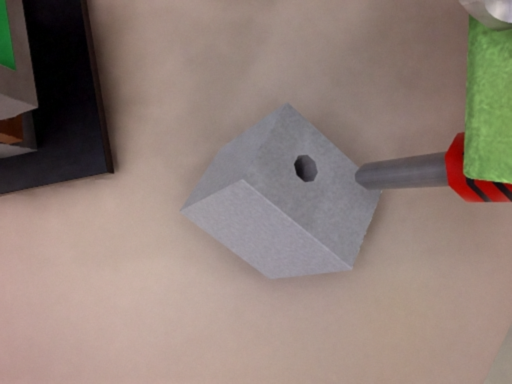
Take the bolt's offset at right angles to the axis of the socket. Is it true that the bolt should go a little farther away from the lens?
No
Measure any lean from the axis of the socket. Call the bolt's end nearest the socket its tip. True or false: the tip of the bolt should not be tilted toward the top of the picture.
True
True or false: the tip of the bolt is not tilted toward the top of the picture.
False
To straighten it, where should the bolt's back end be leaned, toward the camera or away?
It should be leaned away from the camera.
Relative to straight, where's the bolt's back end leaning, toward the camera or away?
It's leaning toward the camera.
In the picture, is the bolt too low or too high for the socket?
It's too low in the picture.
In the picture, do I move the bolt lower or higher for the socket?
Move it higher in the picture.
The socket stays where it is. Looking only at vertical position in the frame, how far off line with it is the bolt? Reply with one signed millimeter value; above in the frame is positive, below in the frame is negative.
-9.1 mm
